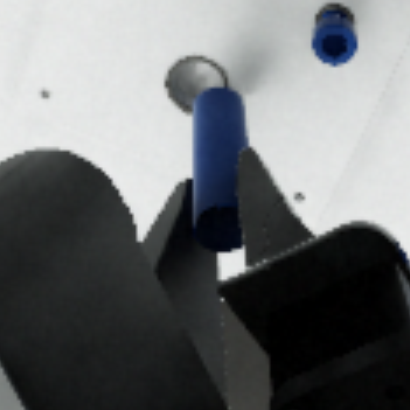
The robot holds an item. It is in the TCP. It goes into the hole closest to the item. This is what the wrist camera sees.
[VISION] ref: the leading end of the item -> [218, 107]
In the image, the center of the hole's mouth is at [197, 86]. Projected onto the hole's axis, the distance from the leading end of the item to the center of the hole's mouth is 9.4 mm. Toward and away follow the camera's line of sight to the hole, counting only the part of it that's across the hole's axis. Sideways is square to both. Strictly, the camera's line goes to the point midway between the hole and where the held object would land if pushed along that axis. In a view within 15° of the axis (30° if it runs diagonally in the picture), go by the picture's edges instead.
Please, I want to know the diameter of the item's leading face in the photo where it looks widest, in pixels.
52
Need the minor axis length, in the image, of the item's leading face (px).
43
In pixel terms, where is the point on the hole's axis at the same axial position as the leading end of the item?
[191, 99]
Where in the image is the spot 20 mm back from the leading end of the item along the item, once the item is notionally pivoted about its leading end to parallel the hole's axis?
[207, 140]
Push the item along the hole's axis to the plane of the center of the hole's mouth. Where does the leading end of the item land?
[223, 93]
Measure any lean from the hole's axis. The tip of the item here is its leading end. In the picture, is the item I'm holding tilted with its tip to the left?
Yes
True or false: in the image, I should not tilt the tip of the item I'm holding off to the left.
True
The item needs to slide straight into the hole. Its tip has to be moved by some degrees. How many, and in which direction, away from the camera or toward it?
5 degrees, away from the camera.
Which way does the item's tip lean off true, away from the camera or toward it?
Toward
